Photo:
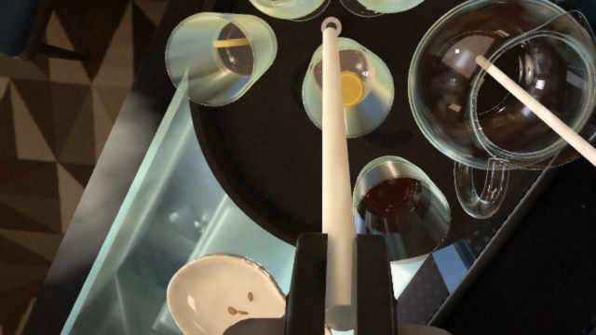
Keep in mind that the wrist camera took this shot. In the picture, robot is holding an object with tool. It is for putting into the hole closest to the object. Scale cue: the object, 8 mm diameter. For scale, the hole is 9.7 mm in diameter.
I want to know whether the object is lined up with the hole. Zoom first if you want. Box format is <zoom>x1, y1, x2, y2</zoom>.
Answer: <zoom>270, 0, 370, 100</zoom>
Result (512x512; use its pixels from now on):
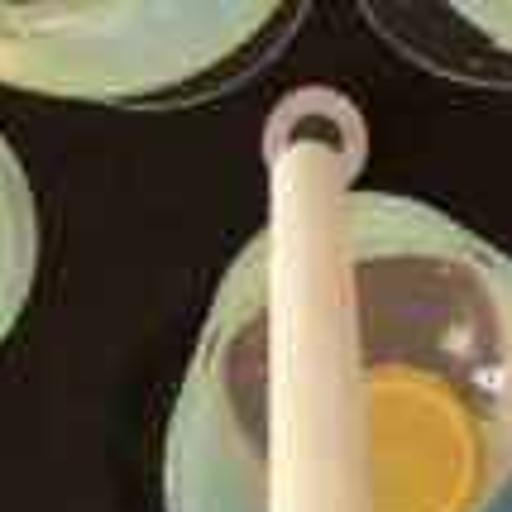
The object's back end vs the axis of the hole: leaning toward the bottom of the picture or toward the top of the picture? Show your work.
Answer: Leading end at (308, 177)
50 mm back along its center line: (315, 334)
If it were straight, that would be at (307, 201)
The difference has a component of 134.6 px toward the bottom of the picture
At about 11.49 px/mm, that's 134.6 / 11.49 = 11.7 mm
Its back end leans asin(11.7 / 50) = 14° that way, so its leading end points toward the top of the picture
Answer: Down
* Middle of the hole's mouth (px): (315, 143)
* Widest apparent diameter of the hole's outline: 62 px
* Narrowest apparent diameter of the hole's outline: 58 px
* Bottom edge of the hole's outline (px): (314, 174)
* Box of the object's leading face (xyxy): [271, 141, 345, 213]
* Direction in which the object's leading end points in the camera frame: [0.04, -0.51, 0.86]
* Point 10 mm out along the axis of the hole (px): (315, 144)
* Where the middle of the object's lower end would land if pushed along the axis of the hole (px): (310, 139)
